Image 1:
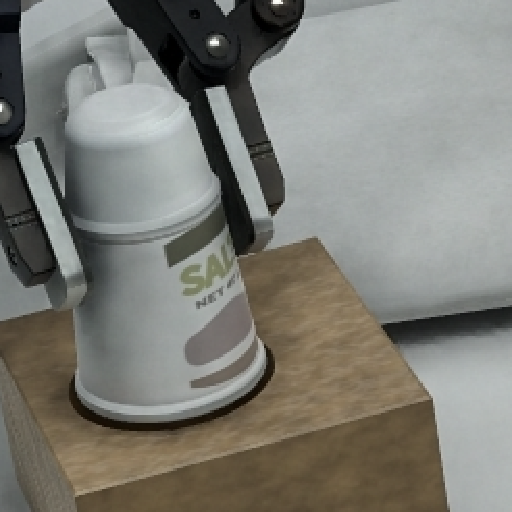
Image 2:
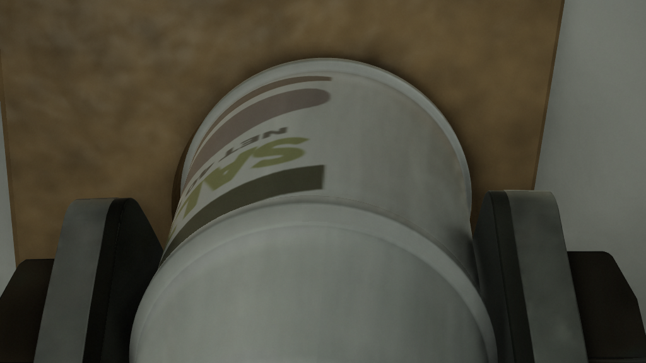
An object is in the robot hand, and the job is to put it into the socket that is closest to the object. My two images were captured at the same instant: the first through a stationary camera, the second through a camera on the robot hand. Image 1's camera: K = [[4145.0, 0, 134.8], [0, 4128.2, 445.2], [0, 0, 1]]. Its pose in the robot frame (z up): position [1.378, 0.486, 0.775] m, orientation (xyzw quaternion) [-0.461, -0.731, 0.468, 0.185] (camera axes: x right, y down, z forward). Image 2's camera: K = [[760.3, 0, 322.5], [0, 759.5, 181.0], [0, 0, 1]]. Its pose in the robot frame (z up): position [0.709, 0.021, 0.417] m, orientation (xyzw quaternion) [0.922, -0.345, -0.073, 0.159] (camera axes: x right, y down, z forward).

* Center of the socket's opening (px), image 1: (171, 377)
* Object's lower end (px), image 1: (171, 375)
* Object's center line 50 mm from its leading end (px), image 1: (138, 187)
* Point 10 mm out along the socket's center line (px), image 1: (164, 341)
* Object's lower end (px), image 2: (325, 198)
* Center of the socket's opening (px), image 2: (321, 216)
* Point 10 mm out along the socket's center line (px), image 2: (319, 241)
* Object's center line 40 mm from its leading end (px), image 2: (315, 332)
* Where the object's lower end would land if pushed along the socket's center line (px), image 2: (326, 191)
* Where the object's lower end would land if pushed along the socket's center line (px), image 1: (173, 386)
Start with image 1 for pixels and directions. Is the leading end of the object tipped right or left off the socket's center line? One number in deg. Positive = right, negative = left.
0
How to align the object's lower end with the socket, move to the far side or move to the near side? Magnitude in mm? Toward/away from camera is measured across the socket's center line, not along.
Far side, 4.4 mm
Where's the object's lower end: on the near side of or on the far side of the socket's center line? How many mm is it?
Near side, 4.4 mm
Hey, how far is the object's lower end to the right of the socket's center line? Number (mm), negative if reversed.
0.2
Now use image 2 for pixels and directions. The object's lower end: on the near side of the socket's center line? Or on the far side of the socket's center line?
Near side
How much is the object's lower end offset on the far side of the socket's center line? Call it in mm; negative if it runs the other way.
-4.3
